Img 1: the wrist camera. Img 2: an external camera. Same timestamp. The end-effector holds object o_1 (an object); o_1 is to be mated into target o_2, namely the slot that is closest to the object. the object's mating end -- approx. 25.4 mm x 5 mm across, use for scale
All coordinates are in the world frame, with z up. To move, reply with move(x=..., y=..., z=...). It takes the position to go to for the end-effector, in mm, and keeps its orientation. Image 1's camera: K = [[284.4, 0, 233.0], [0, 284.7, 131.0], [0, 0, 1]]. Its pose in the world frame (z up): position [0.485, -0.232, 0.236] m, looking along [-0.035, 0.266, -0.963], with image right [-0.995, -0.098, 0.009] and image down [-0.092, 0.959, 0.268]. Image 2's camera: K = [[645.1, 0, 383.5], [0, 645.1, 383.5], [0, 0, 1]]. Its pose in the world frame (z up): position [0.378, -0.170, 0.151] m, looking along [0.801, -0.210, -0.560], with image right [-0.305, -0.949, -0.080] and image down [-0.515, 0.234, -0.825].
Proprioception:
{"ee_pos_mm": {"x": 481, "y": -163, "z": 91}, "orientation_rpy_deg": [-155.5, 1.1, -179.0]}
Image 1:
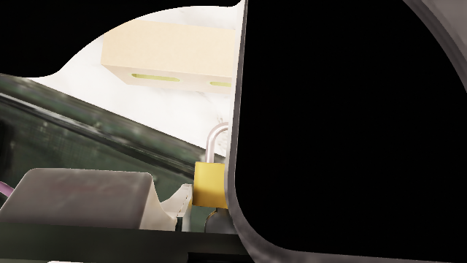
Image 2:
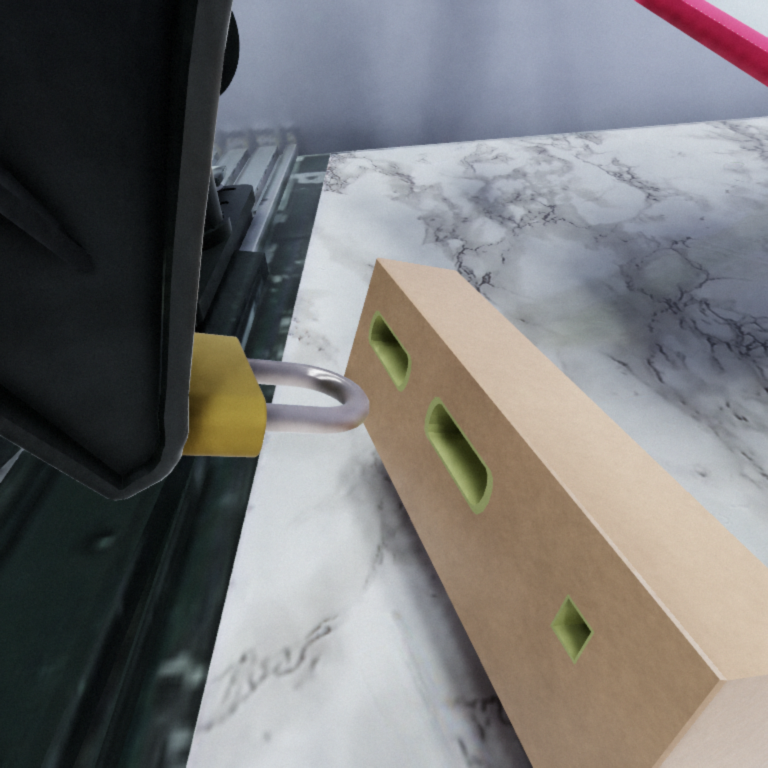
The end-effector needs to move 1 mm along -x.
move(x=480, y=-163, z=91)
